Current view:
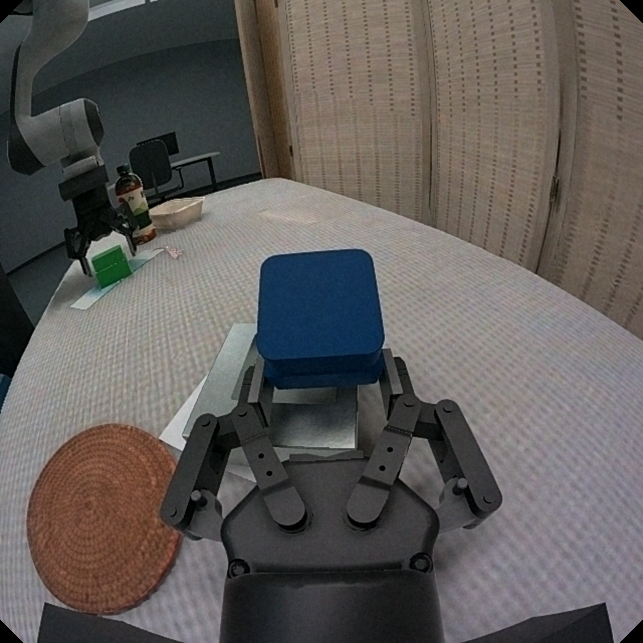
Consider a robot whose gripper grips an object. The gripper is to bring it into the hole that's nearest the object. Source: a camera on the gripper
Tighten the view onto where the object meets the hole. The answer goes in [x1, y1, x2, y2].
[130, 180, 420, 470]
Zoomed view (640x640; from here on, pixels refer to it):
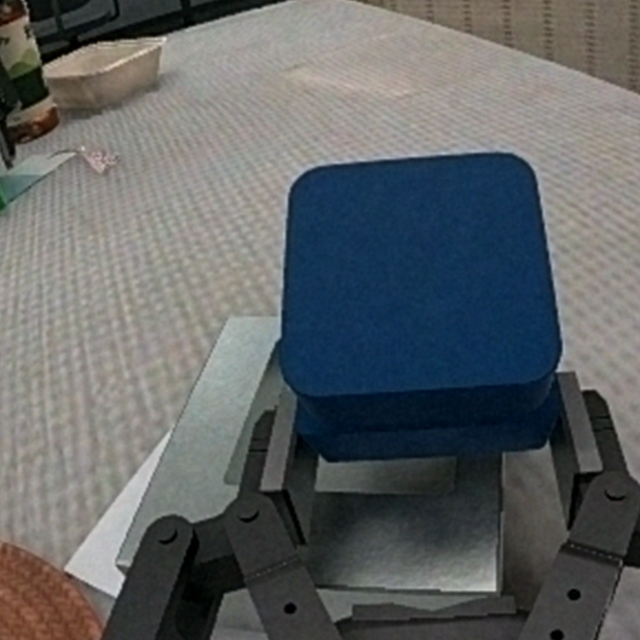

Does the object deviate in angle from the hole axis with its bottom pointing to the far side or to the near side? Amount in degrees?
Far side, 28°

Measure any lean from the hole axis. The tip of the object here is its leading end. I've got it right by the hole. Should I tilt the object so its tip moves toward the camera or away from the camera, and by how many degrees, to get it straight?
Tip toward the camera, 28°

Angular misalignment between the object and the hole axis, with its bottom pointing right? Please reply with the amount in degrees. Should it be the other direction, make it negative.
3

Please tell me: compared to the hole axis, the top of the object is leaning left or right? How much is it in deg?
Left, 3°

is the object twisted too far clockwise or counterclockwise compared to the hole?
counterclockwise

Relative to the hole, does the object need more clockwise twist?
Yes.
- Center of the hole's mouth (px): (352, 405)
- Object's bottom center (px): (428, 351)
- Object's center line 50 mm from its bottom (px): (416, 271)
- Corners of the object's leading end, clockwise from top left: (323, 265), (523, 251), (547, 449), (321, 463)
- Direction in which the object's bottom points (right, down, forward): [0.06, 0.42, 0.91]
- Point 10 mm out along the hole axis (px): (346, 382)
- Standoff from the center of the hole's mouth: 18.3 mm
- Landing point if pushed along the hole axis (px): (433, 395)
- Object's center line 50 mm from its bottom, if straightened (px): (410, 201)
